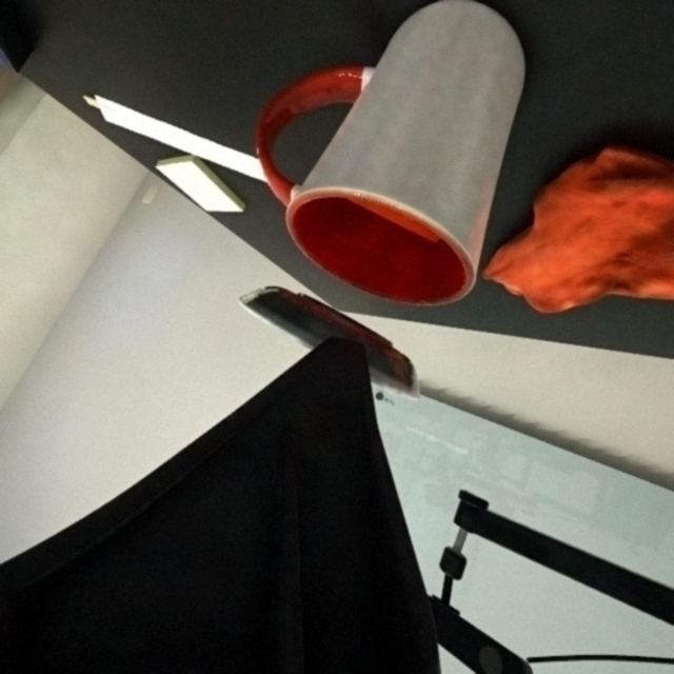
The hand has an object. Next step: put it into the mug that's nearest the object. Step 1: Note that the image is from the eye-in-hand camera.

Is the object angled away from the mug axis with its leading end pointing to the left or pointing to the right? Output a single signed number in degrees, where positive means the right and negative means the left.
6.0
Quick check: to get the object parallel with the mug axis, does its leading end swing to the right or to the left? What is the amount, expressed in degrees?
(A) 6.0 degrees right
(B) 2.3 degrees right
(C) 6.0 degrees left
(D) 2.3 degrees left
C
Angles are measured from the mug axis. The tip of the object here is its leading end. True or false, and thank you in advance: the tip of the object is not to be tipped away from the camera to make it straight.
False
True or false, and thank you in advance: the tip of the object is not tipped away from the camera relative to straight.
True
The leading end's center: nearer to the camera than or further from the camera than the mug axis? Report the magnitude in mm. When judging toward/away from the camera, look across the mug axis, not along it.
4.2 mm nearer
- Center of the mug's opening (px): (373, 261)
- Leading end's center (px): (346, 318)
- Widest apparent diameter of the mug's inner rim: 183 px
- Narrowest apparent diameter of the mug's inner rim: 83 px
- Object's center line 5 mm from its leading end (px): (340, 328)
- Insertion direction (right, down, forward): [0.38, -0.91, 0.18]
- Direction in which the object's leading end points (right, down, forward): [0.48, -0.87, -0.02]
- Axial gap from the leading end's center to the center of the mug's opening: 31.6 mm
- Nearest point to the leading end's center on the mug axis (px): (348, 321)
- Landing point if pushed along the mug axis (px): (372, 256)
